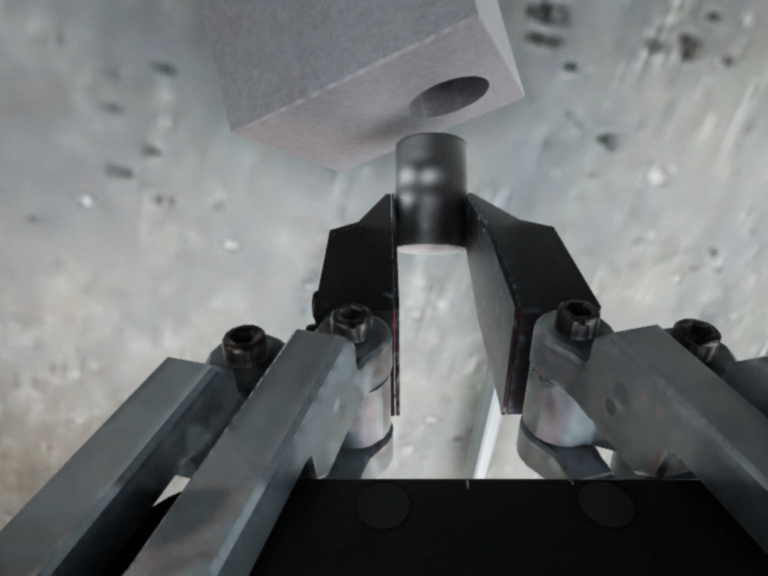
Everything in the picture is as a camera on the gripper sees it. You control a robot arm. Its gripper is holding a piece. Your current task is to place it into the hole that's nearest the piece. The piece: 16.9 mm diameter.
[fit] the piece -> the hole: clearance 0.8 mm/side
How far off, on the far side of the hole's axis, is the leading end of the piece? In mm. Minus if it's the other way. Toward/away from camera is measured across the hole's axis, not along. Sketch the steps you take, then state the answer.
Leading end at (431, 144), hole at (448, 98)
Gap along the axis ≈ 7.2 mm
Pushed straight in, it lands at (423, 115)
Its miss has a component of 8.6 px to the far side
Scale that way ≈ 1.63 px/mm
Offset = 8.6 / 1.63 = 5.3 mm
So: 5.3
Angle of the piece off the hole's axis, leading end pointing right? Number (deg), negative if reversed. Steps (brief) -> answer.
Leading end at (431, 144)
20 mm back along its center line: (430, 228)
If it were straight, that would be at (453, 225)
The difference has a component of 23.0 px left
At about 4.33 px/mm, that's 23.0 / 4.33 = 5.3 mm
Its back end leans asin(5.3 / 20) = 15° that way, so its leading end points right
So: 15
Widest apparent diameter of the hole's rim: 85 px
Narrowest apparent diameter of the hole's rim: 32 px
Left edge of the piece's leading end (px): (396, 145)
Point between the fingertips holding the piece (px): (427, 203)
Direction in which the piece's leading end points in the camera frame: [0.02, -1.00, 0.07]
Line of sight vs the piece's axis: 71°
